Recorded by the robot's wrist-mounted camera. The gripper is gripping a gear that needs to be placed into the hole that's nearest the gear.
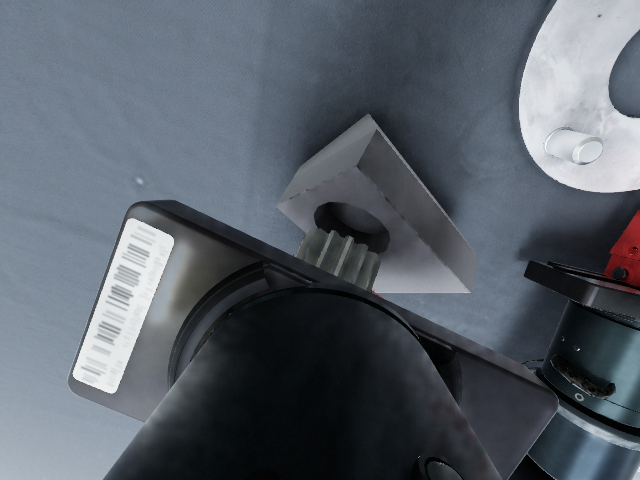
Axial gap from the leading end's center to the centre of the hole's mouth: 10 mm
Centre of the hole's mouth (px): (350, 230)
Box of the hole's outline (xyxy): [313, 202, 390, 254]

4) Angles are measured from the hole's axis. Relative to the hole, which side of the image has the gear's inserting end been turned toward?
Left
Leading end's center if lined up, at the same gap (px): (343, 245)

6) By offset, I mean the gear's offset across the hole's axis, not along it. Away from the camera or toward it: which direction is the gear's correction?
Toward the camera.
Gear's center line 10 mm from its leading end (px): (335, 266)

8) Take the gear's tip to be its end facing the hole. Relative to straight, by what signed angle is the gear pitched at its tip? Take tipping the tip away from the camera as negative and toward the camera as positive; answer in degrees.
+7°
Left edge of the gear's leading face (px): (305, 234)
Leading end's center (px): (342, 249)
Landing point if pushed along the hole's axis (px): (348, 235)
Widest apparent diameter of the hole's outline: 82 px
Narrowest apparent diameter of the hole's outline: 44 px
